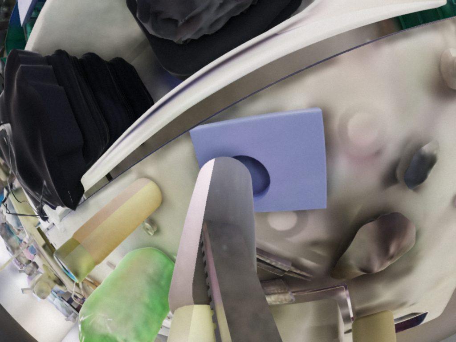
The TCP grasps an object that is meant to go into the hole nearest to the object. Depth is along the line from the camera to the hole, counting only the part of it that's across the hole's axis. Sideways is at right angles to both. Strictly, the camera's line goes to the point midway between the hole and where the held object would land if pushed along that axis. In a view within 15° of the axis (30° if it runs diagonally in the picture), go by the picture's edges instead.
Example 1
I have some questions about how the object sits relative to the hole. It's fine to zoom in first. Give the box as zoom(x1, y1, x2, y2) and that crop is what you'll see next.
zoom(50, 62, 330, 342)
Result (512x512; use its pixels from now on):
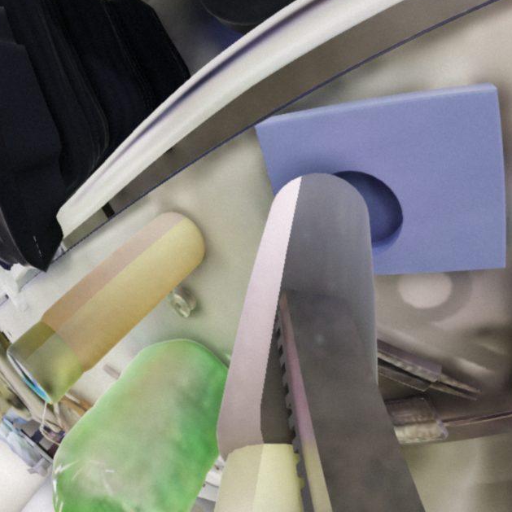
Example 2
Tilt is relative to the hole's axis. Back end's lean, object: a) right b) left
a
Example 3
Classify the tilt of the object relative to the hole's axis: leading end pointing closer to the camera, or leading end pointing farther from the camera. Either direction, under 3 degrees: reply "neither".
Farther
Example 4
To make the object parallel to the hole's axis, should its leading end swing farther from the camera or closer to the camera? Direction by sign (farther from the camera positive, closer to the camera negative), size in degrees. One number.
-7
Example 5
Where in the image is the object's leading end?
(319, 214)
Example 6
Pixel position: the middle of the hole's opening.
(353, 216)
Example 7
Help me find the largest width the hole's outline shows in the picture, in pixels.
97 px
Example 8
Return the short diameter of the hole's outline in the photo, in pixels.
84 px
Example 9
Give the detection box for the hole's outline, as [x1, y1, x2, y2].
[307, 170, 403, 258]
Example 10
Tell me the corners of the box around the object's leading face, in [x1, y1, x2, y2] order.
[274, 171, 366, 253]
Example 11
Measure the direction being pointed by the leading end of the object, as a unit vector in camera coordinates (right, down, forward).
[0.04, -0.43, 0.90]
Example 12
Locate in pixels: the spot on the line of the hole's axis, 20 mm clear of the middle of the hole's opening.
(341, 241)
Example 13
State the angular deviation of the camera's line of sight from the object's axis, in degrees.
28 degrees
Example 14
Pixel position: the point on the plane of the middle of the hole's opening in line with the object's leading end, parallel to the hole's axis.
(325, 205)
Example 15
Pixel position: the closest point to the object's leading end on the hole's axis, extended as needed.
(349, 226)
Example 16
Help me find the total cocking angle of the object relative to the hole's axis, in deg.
15 degrees
